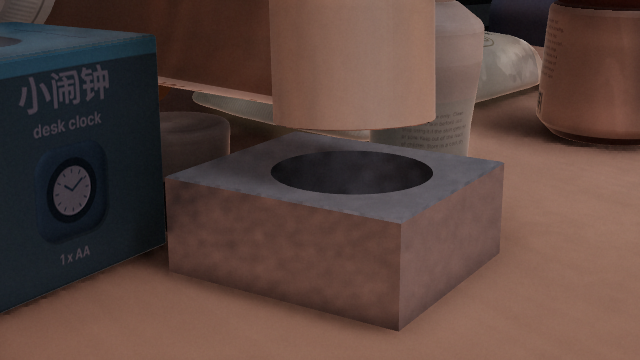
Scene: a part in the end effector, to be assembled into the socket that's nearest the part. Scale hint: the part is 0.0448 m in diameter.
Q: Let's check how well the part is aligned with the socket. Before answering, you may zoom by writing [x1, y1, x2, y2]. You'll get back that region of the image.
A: [170, 0, 520, 350]
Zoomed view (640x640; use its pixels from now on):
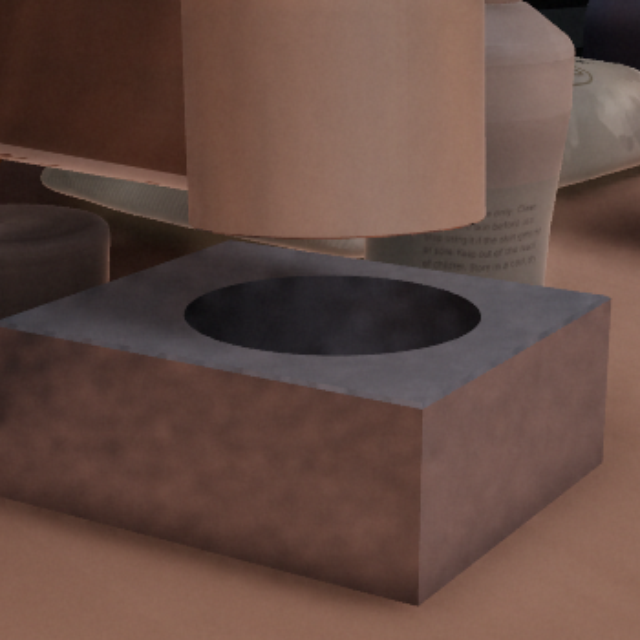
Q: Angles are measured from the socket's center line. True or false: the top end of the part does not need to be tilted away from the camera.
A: True
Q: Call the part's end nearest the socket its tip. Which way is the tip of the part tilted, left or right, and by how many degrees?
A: Right, 2 degrees
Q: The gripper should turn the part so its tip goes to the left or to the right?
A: So the tip goes to the left.
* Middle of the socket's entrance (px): (332, 312)
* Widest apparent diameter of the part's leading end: 296 px
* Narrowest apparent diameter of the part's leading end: 37 px
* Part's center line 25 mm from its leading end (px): (333, 52)
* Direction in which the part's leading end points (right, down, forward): [0.03, 0.98, 0.19]
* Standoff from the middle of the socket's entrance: 14.9 mm
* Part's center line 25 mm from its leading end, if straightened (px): (338, 53)
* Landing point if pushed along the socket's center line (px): (335, 313)
